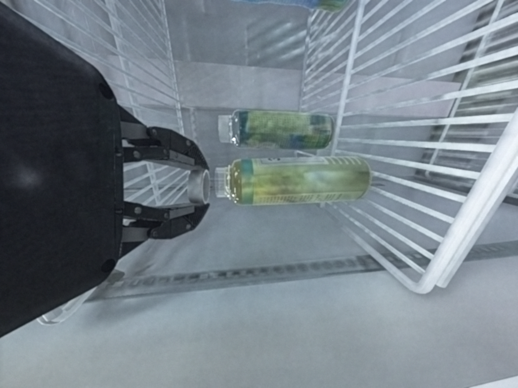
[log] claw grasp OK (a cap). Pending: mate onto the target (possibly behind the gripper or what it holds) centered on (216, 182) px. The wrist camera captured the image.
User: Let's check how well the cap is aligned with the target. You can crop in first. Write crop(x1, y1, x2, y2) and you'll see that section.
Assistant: crop(170, 150, 270, 250)
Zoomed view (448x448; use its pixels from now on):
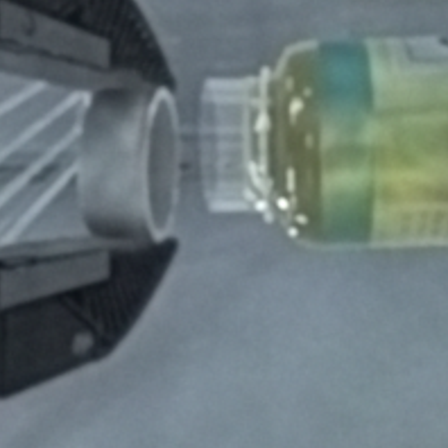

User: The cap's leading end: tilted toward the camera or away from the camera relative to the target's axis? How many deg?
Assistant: 0°
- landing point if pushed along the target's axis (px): (211, 164)

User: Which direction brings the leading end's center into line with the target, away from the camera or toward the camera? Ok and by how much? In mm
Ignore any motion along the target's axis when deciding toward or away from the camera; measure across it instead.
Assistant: Unclear from this view: somewhere between 5.0 mm toward and 12.0 mm away. I'd look again from closer, or from another side.
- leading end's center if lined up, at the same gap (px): (160, 146)
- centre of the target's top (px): (209, 145)
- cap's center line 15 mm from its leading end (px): (103, 163)
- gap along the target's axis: 12.2 mm
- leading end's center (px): (163, 165)

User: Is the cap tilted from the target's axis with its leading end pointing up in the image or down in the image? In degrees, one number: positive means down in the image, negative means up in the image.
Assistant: +3

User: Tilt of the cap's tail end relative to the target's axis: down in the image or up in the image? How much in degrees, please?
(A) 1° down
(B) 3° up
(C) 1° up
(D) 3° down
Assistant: B
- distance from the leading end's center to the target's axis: 5.3 mm
